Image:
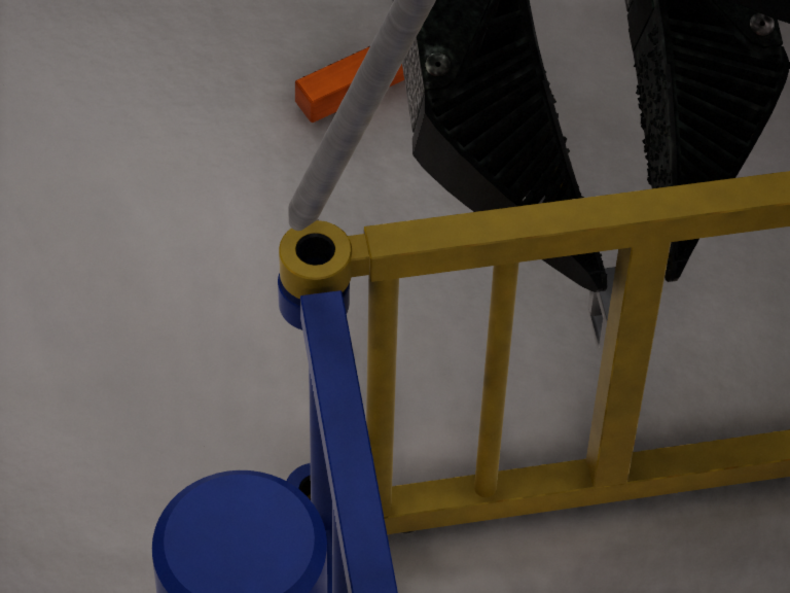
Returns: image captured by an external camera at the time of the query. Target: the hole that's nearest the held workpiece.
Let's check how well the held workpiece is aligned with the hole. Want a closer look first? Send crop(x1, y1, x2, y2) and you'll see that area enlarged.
crop(190, 90, 410, 310)
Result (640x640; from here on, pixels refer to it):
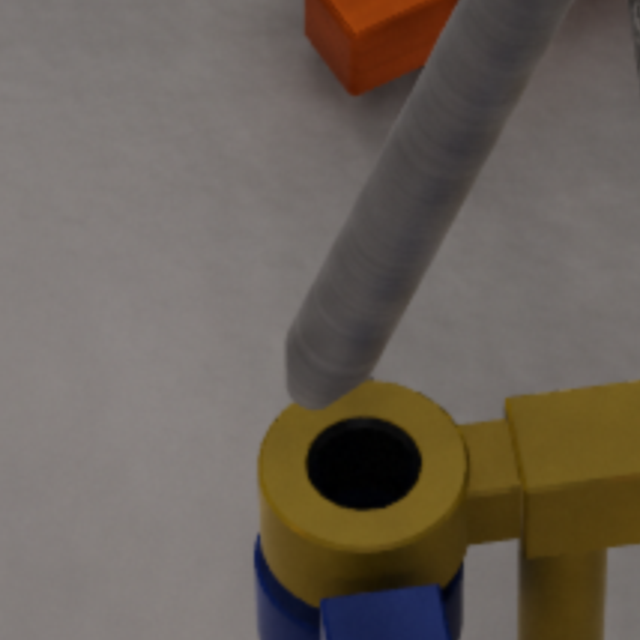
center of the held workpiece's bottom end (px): (311, 386)
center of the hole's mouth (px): (363, 463)
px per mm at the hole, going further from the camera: 12.3
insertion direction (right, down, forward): [-0.02, 0.57, 0.82]
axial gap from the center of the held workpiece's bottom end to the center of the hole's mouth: 11.5 mm
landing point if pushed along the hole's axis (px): (313, 490)

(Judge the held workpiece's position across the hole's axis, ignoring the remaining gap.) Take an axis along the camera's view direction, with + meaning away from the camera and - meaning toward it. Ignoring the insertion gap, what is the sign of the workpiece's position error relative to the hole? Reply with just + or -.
-

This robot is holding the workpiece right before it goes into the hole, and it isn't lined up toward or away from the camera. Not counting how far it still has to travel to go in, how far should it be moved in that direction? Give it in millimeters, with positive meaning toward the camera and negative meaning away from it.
-2.2 mm

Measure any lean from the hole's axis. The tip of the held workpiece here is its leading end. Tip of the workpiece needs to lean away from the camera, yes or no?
No

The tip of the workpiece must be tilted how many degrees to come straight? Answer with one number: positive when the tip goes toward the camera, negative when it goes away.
+7°
